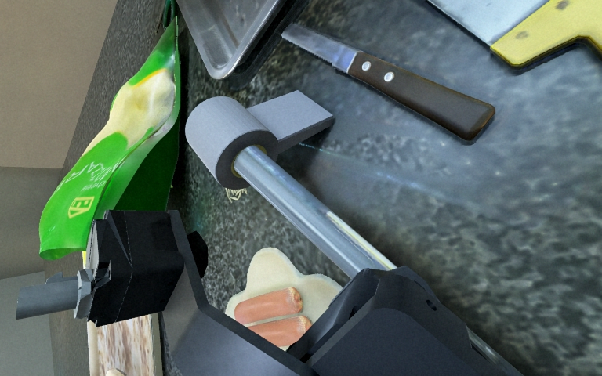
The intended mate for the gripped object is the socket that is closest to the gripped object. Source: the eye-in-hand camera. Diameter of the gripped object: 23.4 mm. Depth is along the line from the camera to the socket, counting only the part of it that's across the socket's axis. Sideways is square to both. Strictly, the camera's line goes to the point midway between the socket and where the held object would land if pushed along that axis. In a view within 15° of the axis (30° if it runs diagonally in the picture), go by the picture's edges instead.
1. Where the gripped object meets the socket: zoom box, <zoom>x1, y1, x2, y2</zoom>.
<zoom>190, 110, 360, 280</zoom>
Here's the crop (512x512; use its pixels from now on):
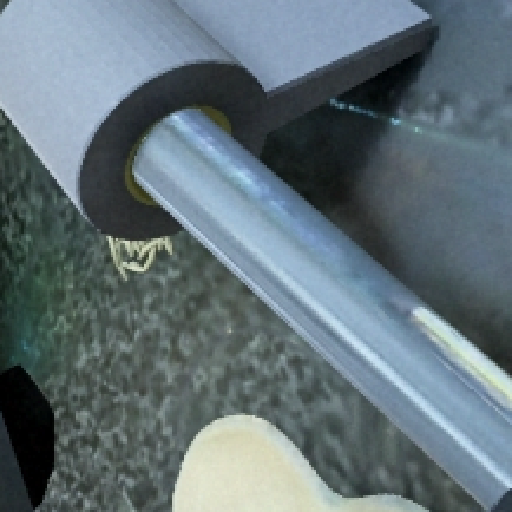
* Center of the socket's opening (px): (180, 157)
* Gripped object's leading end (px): (170, 147)
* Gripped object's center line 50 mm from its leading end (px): (317, 279)
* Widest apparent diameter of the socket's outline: 112 px
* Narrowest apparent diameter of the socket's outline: 74 px
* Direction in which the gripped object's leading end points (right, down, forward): [-0.72, -0.62, 0.30]
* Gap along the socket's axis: 3.2 mm
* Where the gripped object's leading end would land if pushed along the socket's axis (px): (164, 140)
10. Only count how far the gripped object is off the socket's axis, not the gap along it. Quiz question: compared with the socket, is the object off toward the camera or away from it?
Toward it
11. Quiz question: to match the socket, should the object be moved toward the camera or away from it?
Away from it
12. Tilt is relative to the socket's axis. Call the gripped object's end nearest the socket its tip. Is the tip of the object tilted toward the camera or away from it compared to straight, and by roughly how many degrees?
Toward the camera, 10.2°
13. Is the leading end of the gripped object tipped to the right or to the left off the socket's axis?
Left
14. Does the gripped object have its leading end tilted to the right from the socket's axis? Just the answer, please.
No
